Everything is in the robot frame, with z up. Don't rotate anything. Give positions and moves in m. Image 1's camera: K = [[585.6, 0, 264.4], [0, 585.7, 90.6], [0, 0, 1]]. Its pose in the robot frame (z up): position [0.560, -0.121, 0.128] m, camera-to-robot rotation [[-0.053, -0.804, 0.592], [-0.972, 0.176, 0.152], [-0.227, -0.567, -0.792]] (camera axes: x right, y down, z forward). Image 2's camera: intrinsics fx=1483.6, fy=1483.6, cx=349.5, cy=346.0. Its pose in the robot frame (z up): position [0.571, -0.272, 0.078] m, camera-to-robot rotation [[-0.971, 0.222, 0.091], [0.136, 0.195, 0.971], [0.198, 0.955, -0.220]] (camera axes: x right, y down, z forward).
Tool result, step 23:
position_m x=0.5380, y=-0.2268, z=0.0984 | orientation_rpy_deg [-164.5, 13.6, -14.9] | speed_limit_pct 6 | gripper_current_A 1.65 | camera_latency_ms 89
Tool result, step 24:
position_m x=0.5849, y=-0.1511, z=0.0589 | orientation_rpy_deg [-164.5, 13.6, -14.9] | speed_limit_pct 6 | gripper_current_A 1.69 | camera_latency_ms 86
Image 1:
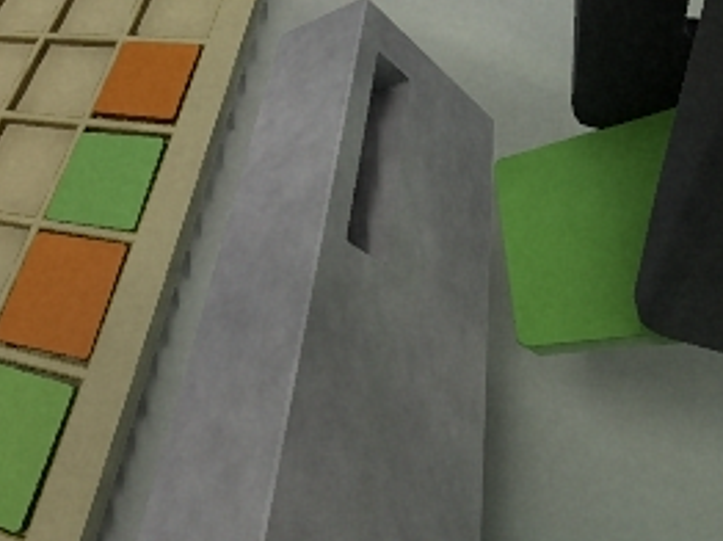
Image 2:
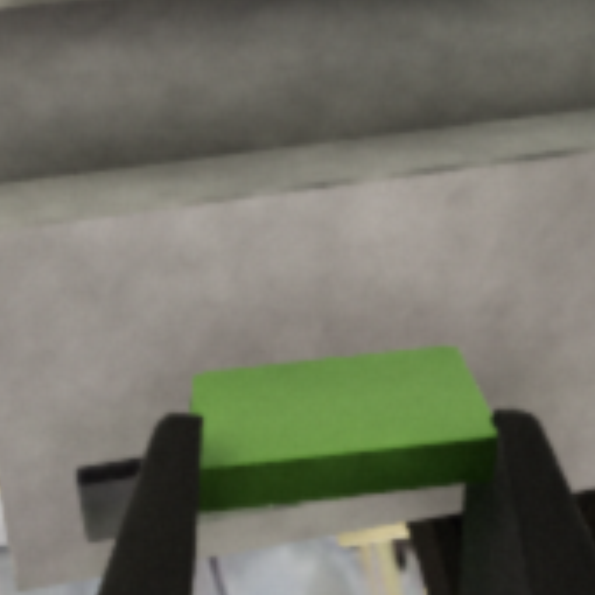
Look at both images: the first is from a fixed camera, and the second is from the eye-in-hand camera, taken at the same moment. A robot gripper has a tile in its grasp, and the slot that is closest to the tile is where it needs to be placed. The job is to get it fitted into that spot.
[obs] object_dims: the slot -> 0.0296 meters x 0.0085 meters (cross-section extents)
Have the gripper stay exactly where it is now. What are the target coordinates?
x=0.5849, y=-0.1511, z=0.0589
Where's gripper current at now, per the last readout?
1.69 A
